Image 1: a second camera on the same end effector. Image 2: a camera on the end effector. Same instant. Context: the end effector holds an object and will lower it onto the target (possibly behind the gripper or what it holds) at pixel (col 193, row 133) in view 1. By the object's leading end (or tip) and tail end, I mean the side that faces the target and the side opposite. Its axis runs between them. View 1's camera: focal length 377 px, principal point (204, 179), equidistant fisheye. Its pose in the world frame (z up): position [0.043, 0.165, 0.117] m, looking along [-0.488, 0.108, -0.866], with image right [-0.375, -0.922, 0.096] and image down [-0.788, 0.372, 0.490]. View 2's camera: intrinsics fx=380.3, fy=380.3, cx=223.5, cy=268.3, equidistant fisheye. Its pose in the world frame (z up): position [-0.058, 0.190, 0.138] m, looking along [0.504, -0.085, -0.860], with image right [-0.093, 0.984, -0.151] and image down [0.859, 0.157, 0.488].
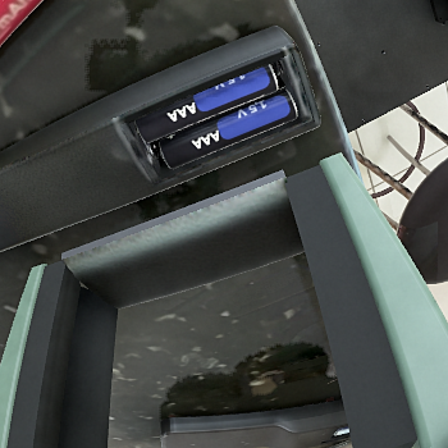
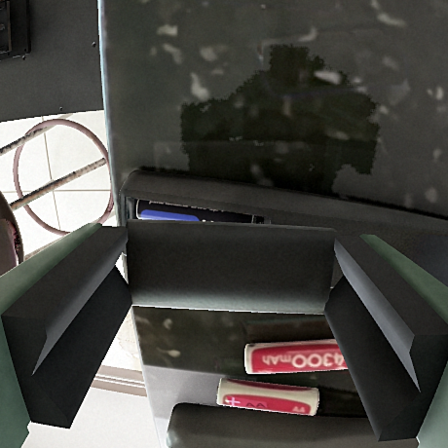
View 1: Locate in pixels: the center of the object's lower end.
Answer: (186, 250)
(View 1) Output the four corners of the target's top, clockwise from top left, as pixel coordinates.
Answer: (58, 144), (299, 40), (324, 127), (104, 216)
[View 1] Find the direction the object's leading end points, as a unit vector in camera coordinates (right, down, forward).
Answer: [-0.05, -0.64, 0.77]
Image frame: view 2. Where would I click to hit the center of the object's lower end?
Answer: (230, 267)
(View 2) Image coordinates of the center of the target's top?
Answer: (216, 238)
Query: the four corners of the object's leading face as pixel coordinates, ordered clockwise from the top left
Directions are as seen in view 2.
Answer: (128, 218), (335, 228), (323, 312), (132, 303)
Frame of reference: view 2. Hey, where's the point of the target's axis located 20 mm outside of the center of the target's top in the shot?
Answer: (206, 265)
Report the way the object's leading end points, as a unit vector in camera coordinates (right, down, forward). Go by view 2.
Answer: [0.03, -0.37, 0.93]
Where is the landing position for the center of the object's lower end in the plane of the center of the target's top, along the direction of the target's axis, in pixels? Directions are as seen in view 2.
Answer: (244, 216)
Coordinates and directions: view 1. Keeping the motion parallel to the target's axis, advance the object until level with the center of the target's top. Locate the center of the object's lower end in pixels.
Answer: (179, 173)
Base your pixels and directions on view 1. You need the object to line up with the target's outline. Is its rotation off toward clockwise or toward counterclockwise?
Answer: It's off toward counterclockwise.
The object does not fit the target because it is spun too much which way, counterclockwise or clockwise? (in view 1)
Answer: counterclockwise
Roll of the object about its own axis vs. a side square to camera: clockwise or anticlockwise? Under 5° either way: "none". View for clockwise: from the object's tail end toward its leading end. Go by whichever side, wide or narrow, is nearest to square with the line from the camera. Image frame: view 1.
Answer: Anticlockwise
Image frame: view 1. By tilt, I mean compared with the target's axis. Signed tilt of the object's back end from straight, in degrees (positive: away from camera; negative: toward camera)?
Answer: +10.0°
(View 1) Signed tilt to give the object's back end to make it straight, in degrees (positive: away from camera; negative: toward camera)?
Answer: -10.0°
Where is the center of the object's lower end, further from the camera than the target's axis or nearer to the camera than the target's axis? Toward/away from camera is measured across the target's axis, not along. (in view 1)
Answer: Further
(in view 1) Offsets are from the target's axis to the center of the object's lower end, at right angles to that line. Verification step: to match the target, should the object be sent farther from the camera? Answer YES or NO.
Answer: NO
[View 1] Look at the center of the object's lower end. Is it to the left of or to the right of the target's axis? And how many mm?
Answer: Left, 5.5 mm
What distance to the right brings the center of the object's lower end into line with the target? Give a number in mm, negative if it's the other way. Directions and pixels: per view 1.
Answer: 5.5
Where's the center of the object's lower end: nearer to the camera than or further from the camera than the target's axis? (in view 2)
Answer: Nearer
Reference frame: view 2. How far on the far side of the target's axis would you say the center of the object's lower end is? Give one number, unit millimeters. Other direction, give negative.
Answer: -11.7
